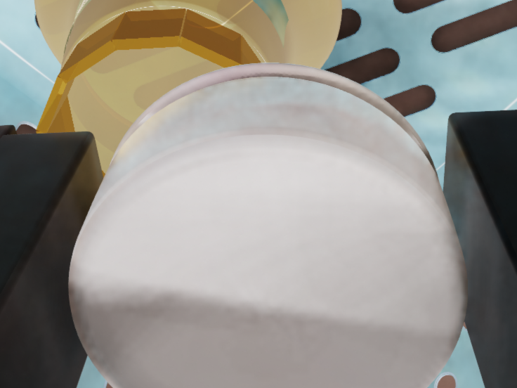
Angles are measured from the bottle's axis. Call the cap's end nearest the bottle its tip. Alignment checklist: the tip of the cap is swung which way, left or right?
right
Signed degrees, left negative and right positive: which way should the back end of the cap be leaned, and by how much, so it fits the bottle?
+4.2°
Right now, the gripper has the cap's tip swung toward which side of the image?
Right
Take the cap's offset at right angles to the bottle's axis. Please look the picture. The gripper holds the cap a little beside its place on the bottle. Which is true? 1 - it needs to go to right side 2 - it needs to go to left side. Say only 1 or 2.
2
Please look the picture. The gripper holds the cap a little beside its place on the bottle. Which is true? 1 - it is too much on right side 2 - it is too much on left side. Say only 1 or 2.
1
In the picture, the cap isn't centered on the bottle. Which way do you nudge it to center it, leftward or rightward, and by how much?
Leftward, 14.4 mm
